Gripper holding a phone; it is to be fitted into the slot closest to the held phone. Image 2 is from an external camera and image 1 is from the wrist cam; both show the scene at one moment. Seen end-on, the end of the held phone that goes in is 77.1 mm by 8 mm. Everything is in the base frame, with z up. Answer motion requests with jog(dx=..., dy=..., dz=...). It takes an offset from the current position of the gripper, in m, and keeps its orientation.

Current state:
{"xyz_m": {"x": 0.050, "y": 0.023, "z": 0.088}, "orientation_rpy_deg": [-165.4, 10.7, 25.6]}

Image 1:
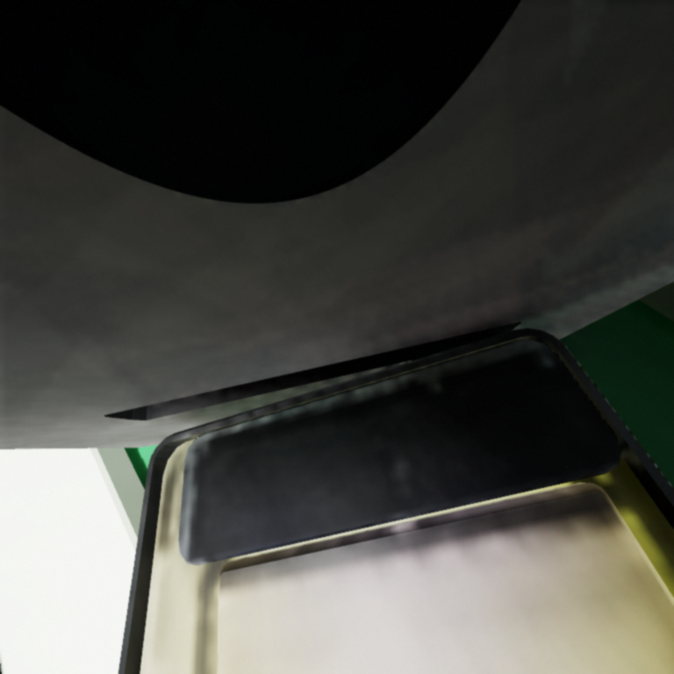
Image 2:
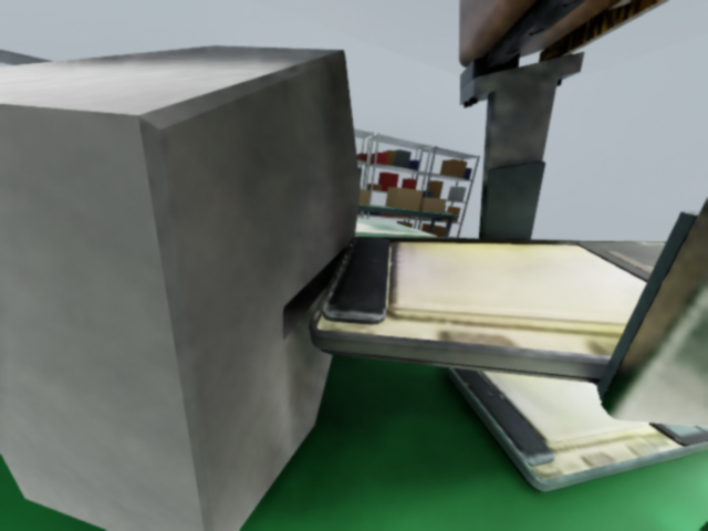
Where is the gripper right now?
{"x": 0.050, "y": 0.023, "z": 0.088}
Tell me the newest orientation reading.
[-165.4, 10.7, 25.6]
